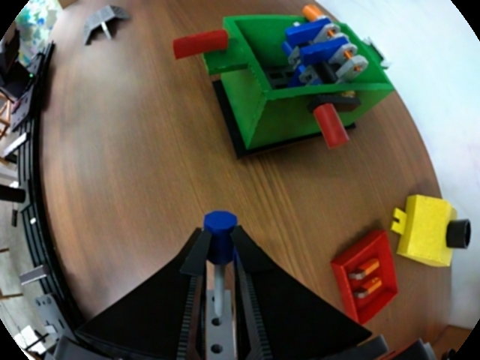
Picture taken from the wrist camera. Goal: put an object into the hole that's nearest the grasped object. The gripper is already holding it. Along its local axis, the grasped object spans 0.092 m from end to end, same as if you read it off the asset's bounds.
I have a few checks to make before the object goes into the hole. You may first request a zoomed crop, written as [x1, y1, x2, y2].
[160, 260, 260, 360]
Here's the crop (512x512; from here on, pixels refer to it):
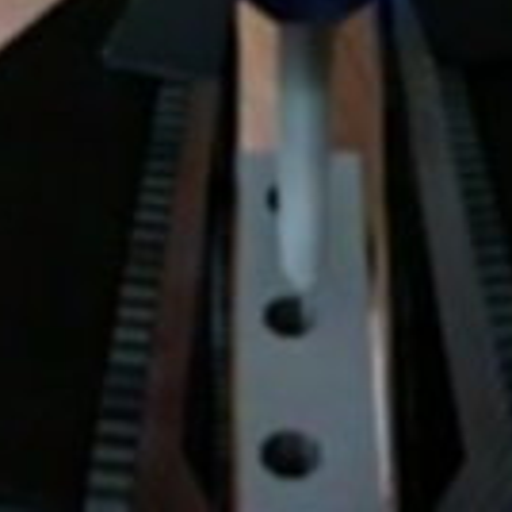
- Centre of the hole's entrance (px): [290, 316]
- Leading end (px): [304, 283]
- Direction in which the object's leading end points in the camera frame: [-0.07, 0.94, 0.35]
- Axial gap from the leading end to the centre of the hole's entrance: 15 mm
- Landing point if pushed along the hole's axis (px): [305, 333]
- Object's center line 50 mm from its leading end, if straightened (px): [304, 53]

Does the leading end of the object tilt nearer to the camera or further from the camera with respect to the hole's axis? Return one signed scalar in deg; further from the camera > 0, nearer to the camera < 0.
6

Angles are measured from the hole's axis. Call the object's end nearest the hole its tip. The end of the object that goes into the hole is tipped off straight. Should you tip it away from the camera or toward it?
toward

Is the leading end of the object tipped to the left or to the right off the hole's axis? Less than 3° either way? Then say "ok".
ok

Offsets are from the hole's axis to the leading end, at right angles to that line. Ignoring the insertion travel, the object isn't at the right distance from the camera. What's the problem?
It's too close to the camera.

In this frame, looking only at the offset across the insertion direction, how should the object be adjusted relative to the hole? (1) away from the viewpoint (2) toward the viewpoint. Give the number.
1
